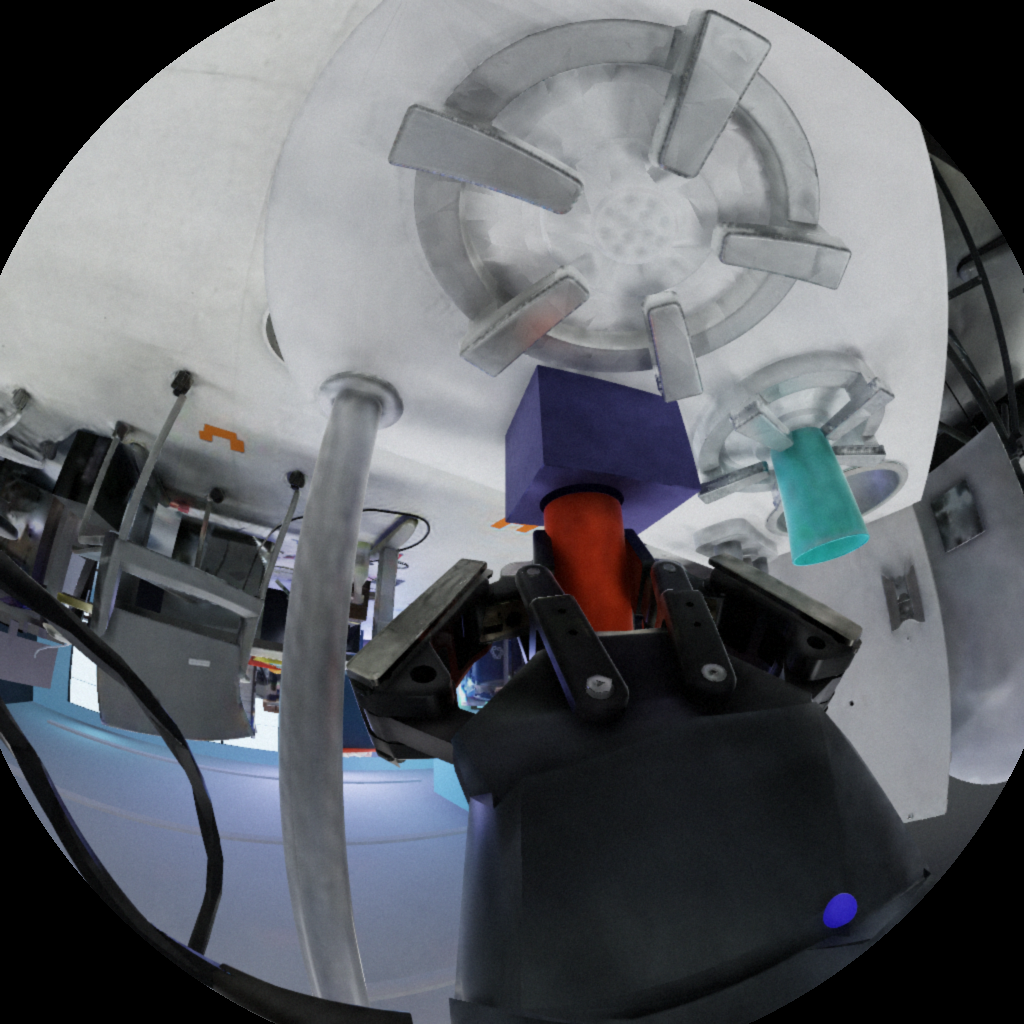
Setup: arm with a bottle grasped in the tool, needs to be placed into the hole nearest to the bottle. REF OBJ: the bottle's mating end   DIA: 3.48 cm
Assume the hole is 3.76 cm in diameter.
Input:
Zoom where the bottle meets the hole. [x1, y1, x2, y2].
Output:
[470, 420, 700, 650]
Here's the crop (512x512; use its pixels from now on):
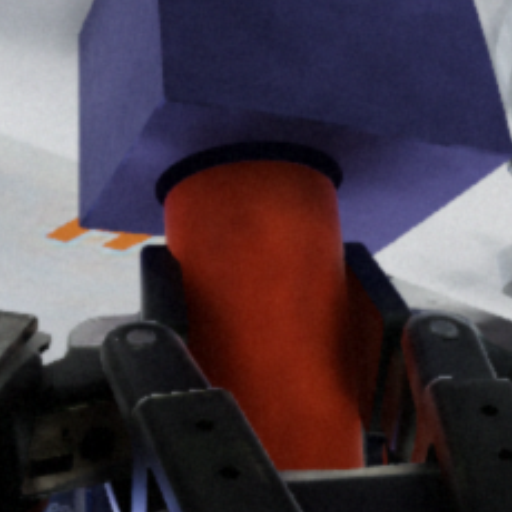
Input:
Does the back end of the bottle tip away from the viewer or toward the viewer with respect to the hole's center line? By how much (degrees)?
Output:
0°
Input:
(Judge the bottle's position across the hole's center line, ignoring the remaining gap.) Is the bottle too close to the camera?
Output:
No.
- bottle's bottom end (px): (249, 196)
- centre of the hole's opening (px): (249, 187)
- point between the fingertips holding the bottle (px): (250, 286)
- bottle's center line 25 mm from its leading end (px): (259, 316)
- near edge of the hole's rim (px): (245, 142)
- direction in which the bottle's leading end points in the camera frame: [0.00, -0.91, 0.41]
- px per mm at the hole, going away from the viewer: 2.2
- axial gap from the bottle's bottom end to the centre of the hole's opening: 0.9 mm
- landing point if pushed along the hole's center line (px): (249, 192)
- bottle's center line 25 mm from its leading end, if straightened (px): (259, 316)
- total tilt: 0°
